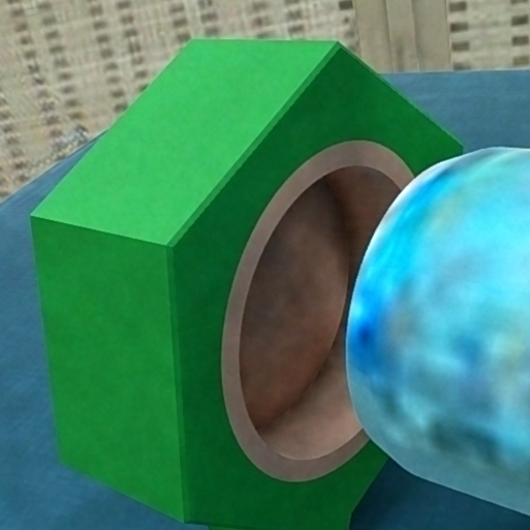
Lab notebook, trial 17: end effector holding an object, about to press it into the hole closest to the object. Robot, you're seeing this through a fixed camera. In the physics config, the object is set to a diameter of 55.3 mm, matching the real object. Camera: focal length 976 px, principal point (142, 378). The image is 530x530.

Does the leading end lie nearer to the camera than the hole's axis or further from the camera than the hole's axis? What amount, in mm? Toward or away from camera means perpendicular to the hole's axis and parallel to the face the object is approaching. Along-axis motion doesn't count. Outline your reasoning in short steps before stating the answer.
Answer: Leading end at (435, 310), hole at (338, 317)
Gap along the axis ≈ 20.6 mm
Pushed straight in, it lands at (336, 288)
Its miss has a component of 9.2 px nearer to the camera
Scale that way ≈ 3.03 px/mm
Offset = 9.2 / 3.03 = 3.0 mm
So: Nearer, 3.0 mm
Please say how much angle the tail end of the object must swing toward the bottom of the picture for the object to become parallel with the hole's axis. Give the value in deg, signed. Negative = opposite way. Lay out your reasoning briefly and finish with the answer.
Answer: Leading end at (435, 310)
10 mm back along its center line: (489, 321)
If it were straight, that would be at (490, 323)
The difference has a component of 1.0 px toward the top of the picture
At about 6.19 px/mm, that's 1.0 / 6.19 = 0.2 mm
Its tail end leans asin(0.2 / 10) = 1° that way, so its leading end points toward the bottom of the picture
So: +1
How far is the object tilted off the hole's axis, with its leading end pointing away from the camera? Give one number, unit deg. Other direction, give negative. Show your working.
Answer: Leading end at (435, 310)
10 mm back along its center line: (489, 321)
If it were straight, that would be at (490, 323)
The difference has a component of 0.9 px nearer to the camera
At about 2.76 px/mm, that's 0.9 / 2.76 = 0.3 mm
Its tail end leans asin(0.3 / 10) = 2° that way, so its leading end points further from the camera
So: +2
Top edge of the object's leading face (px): (474, 161)
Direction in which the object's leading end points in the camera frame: [-0.67, -0.23, 0.71]
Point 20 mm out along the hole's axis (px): (433, 341)
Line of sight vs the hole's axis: 57°
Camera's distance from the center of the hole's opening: 18.7 cm
